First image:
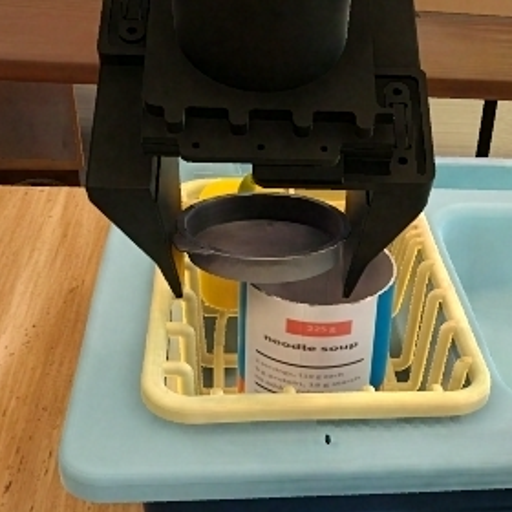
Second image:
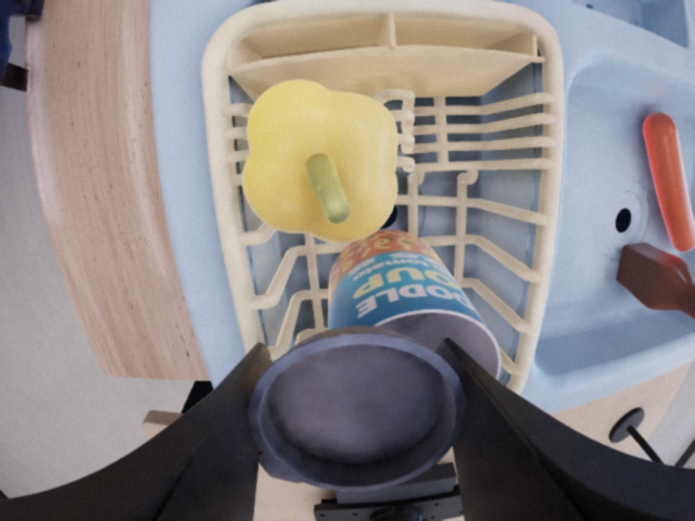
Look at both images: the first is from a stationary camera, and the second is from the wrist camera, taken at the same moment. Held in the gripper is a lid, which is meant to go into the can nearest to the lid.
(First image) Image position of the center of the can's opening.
x=319, y=264
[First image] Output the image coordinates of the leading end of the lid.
x=264, y=250
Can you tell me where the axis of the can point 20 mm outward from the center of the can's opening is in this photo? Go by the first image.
x=322, y=219
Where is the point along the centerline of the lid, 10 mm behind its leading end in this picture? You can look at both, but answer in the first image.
x=264, y=226
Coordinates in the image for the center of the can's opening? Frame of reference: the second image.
x=417, y=385
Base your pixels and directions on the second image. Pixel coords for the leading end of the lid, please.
x=356, y=404
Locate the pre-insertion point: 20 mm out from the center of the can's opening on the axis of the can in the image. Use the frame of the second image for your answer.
x=430, y=428
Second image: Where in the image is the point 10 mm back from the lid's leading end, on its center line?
x=358, y=425
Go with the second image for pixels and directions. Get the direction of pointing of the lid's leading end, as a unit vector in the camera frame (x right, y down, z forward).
[-0.02, -0.28, 0.96]
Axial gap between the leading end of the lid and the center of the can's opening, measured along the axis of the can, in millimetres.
6.2 mm
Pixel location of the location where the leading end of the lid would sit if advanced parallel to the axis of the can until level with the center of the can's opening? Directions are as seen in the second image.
x=355, y=391
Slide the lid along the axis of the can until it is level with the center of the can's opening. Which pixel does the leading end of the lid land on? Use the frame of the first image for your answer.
x=264, y=263
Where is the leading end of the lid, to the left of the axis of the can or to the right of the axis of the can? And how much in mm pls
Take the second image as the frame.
left, 21.3 mm
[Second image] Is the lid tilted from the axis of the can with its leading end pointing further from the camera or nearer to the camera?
further
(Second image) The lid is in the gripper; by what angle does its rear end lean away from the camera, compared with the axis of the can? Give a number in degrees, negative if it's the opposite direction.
-6
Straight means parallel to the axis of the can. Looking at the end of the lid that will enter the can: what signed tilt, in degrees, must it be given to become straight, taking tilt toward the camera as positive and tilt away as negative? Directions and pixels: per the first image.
-6°
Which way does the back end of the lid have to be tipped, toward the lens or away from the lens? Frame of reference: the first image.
Toward the lens
